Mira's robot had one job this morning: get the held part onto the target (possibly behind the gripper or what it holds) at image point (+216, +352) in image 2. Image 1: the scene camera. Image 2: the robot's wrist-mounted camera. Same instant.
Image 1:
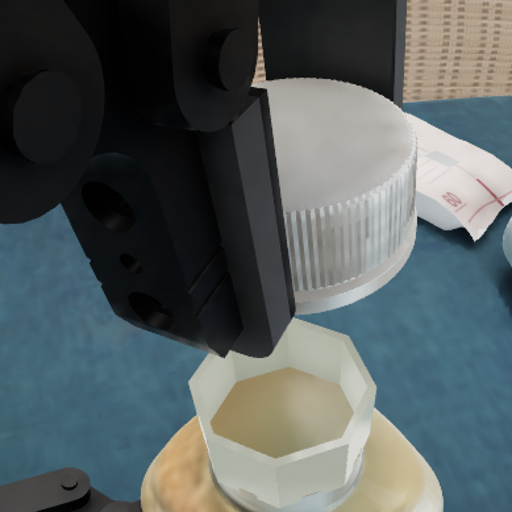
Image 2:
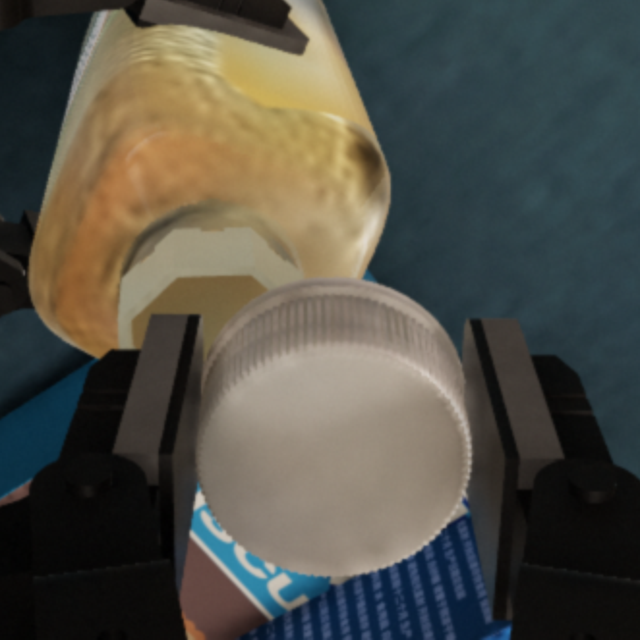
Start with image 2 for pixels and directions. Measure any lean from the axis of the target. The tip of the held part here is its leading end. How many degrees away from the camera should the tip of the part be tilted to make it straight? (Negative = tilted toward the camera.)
-2°
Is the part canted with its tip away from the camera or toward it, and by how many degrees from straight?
Tip away from the camera, 2°
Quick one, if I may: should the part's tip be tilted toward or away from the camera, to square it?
Toward
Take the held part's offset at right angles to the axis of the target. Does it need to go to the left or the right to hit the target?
left
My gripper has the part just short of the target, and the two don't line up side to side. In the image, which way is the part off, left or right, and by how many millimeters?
Right, 15.7 mm
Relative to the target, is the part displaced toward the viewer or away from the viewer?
Toward the viewer
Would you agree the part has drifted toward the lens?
Yes
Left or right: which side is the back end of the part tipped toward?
Left
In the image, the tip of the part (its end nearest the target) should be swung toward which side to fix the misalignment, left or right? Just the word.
left
